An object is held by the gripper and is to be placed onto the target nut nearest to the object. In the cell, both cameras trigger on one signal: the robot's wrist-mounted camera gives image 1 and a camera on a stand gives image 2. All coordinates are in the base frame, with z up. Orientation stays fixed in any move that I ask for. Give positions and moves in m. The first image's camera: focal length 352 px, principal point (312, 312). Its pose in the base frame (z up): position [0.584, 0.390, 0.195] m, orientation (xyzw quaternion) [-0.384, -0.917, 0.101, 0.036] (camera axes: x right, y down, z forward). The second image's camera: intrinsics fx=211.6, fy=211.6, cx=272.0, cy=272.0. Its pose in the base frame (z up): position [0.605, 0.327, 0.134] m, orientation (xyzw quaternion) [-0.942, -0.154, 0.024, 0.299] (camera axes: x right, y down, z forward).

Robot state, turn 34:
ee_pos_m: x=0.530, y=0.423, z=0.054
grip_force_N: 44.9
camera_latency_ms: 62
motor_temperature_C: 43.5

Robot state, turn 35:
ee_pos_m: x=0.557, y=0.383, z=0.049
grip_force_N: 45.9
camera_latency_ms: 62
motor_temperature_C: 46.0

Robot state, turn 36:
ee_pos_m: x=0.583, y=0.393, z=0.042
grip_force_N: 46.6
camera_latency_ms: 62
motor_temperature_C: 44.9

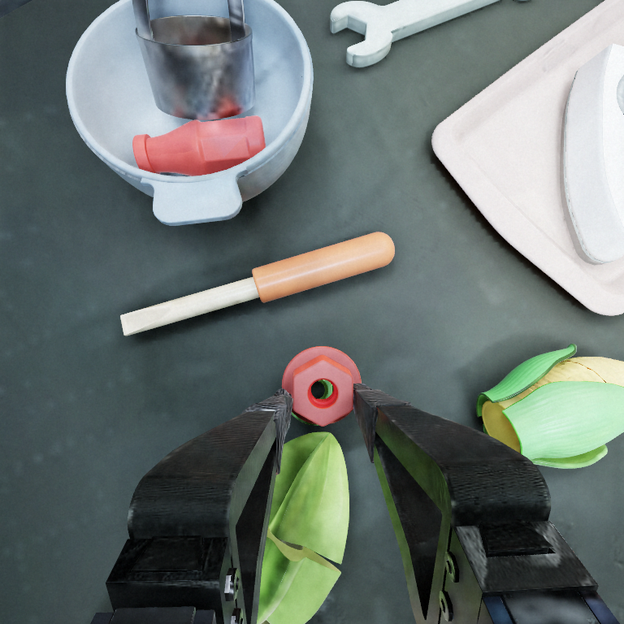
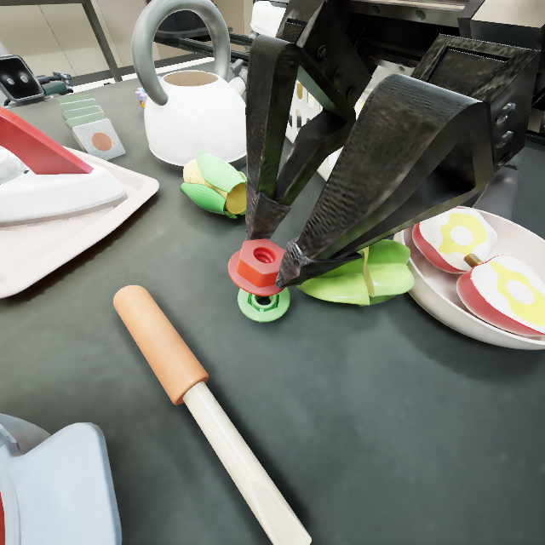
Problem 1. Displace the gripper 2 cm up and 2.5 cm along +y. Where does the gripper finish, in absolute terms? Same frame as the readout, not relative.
x=0.583, y=0.418, z=0.062

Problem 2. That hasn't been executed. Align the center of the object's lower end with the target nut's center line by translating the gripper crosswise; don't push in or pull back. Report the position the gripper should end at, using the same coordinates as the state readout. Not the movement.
x=0.586, y=0.393, z=0.042
